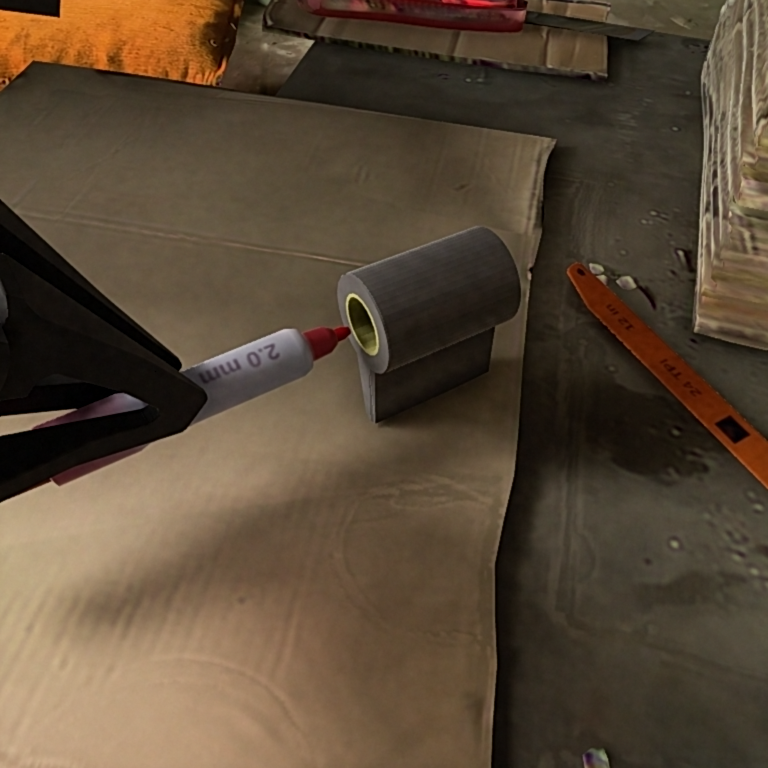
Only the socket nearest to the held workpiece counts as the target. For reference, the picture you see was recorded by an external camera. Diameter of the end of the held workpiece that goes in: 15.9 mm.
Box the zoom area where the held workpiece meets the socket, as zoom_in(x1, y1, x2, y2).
zoom_in(150, 220, 450, 520)
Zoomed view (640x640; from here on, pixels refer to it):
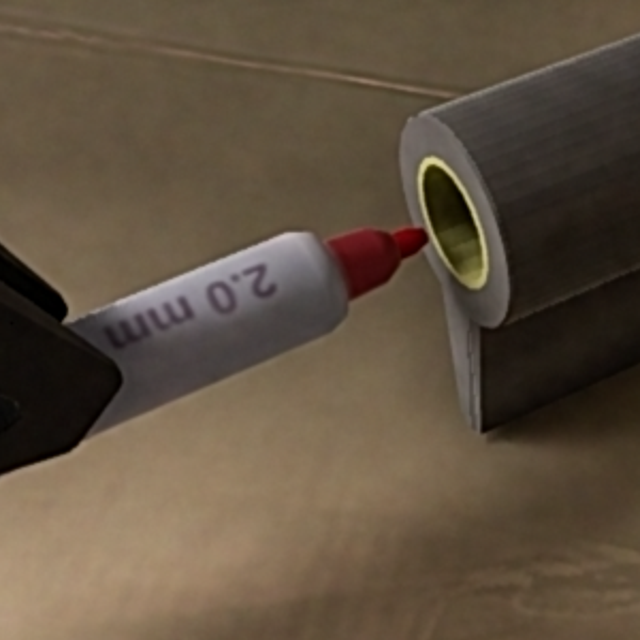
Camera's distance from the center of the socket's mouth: 22.8 cm
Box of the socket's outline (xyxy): [421, 164, 483, 282]
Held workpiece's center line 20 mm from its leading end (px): (308, 283)
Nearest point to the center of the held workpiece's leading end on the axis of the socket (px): (442, 227)
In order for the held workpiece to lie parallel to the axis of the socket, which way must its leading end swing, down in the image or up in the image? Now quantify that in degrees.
1° down
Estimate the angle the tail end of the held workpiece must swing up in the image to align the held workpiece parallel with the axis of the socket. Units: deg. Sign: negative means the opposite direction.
+1
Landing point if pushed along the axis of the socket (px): (436, 230)
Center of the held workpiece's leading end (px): (427, 233)
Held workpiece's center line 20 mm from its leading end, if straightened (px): (307, 281)
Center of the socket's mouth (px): (452, 223)
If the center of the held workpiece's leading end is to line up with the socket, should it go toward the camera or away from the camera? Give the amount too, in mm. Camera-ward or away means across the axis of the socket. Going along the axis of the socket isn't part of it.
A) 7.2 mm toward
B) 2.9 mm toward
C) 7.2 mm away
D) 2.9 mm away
A
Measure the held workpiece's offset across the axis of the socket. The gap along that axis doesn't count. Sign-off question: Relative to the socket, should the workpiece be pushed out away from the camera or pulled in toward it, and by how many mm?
In toward the camera, 7.2 mm
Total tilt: 1°
